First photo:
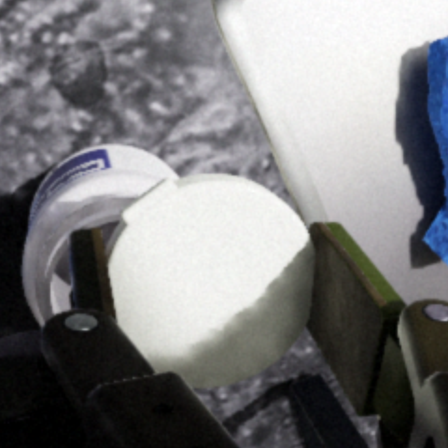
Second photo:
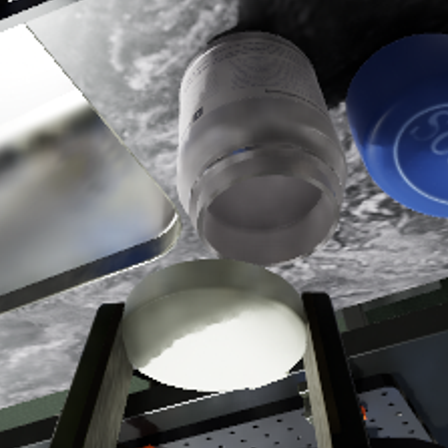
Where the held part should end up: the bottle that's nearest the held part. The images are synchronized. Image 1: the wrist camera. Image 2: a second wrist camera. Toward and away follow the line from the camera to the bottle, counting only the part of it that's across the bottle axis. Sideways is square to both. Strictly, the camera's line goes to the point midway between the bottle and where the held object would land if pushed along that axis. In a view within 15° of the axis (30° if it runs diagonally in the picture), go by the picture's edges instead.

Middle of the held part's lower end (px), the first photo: [206, 277]
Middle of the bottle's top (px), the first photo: [125, 293]
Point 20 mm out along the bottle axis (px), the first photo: [132, 325]
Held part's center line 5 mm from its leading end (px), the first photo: [211, 285]
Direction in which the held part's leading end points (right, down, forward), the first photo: [-0.03, -0.25, 0.97]
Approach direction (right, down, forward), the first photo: [0.00, -0.21, 0.98]
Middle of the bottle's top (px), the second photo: [268, 224]
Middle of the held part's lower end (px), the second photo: [214, 316]
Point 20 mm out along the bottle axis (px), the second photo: [278, 289]
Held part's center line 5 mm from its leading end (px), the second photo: [214, 335]
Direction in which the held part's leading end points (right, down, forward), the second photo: [-0.01, -0.62, 0.78]
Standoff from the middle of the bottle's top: 20.0 mm
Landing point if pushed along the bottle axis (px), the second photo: [212, 251]
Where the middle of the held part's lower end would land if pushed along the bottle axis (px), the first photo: [191, 249]

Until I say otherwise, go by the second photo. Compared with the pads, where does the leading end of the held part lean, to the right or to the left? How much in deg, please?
0 degrees

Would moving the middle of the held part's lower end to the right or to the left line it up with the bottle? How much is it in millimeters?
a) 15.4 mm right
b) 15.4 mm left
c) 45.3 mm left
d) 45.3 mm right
a

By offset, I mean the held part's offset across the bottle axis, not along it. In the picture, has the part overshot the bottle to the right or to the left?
It has overshot to the left.

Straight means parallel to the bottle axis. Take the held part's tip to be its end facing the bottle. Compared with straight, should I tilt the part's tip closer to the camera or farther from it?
Closer to the camera.

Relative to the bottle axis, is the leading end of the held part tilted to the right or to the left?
Right

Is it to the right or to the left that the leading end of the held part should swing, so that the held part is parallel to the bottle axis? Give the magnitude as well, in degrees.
2 degrees left

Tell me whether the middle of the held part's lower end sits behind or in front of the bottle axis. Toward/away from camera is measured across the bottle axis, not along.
Behind
